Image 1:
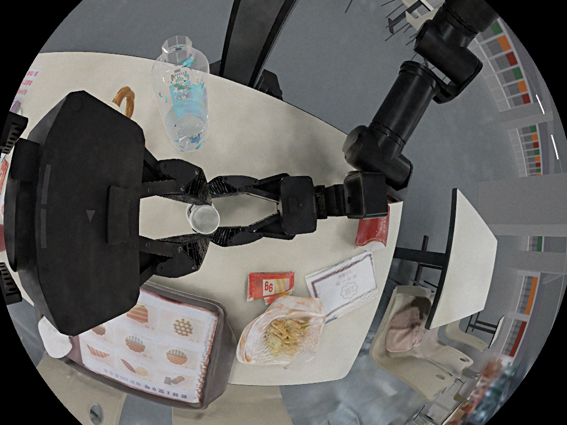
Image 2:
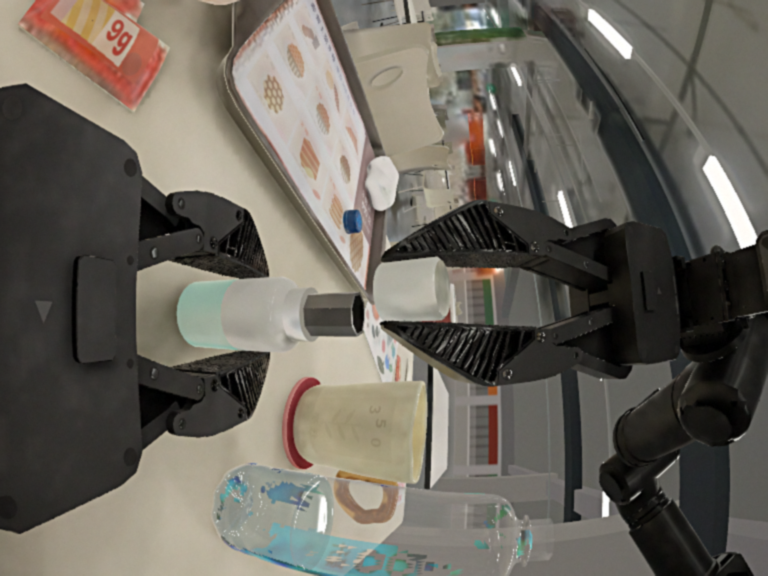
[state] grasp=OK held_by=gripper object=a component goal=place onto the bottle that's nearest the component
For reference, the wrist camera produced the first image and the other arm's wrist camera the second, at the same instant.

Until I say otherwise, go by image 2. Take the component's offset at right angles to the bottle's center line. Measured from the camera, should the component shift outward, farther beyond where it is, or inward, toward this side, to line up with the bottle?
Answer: Outward
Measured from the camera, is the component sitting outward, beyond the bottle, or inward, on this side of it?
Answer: Inward
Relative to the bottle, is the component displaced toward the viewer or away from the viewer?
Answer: Toward the viewer
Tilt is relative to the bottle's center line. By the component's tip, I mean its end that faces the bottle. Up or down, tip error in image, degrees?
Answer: Down 2°
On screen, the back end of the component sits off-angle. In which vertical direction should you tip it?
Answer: Down
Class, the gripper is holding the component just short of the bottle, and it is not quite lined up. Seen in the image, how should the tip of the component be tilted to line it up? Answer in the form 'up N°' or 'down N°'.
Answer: up 2°
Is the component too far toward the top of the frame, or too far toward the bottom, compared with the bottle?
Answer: Too far toward the top
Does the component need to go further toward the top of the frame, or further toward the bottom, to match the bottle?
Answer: Further toward the bottom
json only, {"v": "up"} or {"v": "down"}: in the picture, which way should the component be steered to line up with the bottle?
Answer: {"v": "down"}
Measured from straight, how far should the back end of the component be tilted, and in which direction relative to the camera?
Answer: 11°, away from the camera
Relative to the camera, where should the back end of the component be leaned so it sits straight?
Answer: Away from the camera
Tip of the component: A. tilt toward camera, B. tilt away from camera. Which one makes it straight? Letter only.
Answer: A
